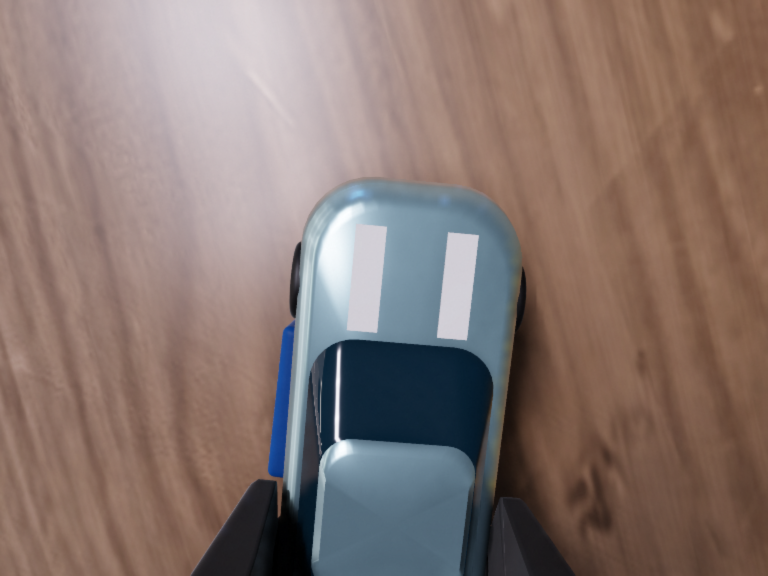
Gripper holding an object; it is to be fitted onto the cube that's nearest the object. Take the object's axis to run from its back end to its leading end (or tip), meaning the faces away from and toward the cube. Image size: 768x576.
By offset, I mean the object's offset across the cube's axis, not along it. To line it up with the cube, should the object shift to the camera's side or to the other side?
the other side

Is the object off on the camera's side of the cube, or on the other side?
the camera's side

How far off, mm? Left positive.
-6.3 mm

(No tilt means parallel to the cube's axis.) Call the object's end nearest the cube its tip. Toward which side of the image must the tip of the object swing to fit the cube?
Right
